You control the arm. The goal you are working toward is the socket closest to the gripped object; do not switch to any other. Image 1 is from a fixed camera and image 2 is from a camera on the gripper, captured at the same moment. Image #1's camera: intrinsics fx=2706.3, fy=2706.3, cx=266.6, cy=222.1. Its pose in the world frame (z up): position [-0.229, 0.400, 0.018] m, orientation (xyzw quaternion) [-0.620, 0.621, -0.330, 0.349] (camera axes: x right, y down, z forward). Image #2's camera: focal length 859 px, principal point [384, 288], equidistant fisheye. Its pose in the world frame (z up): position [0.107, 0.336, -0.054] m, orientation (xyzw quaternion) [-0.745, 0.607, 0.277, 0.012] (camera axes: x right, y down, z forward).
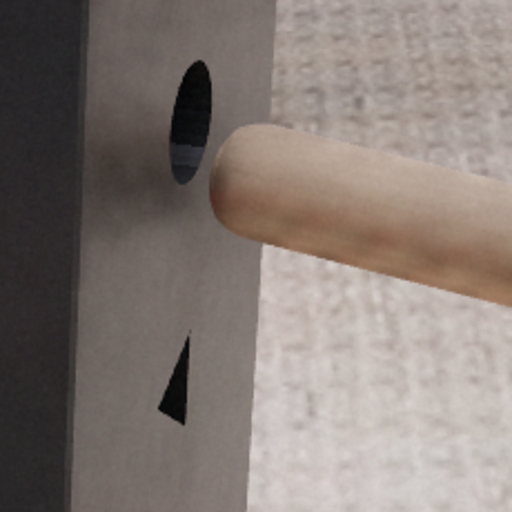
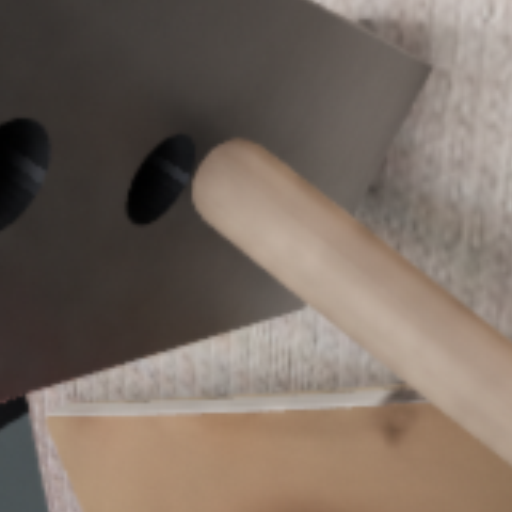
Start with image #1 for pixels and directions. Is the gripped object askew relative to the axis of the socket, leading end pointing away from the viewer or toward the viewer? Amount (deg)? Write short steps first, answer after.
If it were straight, the gripped object would be seen about 73° from end-on
It's seen about 69° from end-on
Its tail end leans 73 - 69 = 4° toward the viewer, so its leading end points away from the viewer
Answer: away, 4 degrees
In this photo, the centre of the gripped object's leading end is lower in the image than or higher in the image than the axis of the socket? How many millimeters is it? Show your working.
Leading end at [222, 172], socket at [191, 122]
Gap along the axis ≈ 3.1 mm
Pushed straight in, it lands at [199, 169]
Its miss has a component of 44.7 px toward the bottom of the picture
Scale that way ≈ 7.82 px/mm
Offset = 44.7 / 7.82 = 5.7 mm
Answer: lower, 5.7 mm
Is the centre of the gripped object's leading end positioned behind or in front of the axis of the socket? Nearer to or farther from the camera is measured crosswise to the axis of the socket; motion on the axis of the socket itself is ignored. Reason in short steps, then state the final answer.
Image #1: leading end at [222, 172], socket at [191, 122]
Image #2: leading end at [211, 165], socket at [161, 180]
Let g be the gap along the axis, d the offset away from image #1's camera, and s the offset downward in image #1
s ≈ 5.7 mm
In image #1 it looks 4.9 mm out along the axis: 0.95 g + 0.3 d = 4.9
In image #2 it looks -6.4 mm across the axis (down is positive): -1.0 d + 0.01 s = -6.4
Solving: g = 3.1 mm, d = 6.5 mm
Answer: behind
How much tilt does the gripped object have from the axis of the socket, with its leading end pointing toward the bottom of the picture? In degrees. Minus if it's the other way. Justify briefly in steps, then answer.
Leading end at [222, 172]
20 mm back along its center line: [365, 207]
If it were straight, that would be at [371, 194]
The difference has a component of 13.7 px toward the bottom of the picture
At about 7.9 px/mm, that's 13.7 / 7.9 = 1.7 mm
Its tail end leans asin(1.7 / 20) = 5° that way, so its leading end points toward the top of the picture
Answer: -5
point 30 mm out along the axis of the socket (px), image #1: [420, 155]
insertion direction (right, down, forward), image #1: [-0.95, -0.14, 0.27]
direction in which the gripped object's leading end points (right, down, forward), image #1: [-0.91, -0.23, 0.35]
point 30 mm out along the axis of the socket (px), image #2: [314, 278]
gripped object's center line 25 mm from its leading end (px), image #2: [330, 256]
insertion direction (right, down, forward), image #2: [-0.83, -0.52, 0.22]
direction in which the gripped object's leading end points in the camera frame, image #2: [-0.79, -0.60, 0.14]
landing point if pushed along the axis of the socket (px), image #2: [197, 156]
